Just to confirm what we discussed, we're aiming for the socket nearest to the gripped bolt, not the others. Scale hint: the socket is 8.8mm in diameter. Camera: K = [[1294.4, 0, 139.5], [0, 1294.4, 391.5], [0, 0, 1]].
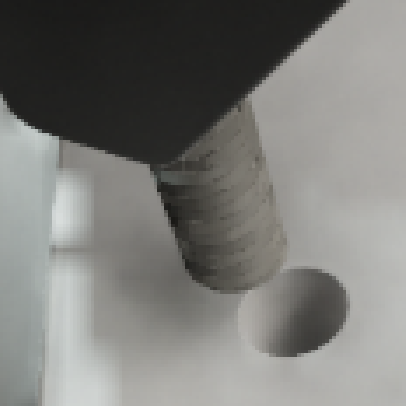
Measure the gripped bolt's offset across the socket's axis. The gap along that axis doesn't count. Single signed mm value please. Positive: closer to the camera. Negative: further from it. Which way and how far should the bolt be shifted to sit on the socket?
1.4

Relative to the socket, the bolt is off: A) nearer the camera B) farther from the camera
B

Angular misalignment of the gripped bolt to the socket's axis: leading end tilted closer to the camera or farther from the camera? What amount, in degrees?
closer, 0.5°
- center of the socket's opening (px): [292, 310]
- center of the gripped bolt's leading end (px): [236, 255]
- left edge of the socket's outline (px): [240, 328]
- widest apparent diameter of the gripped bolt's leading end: 105 px
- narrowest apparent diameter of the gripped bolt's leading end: 77 px
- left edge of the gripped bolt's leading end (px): [186, 272]
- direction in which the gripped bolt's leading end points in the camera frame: [0.26, 0.56, 0.79]
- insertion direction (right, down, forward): [0.28, 0.55, 0.79]
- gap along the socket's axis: 7.1 mm
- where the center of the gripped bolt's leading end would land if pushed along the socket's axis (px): [255, 309]
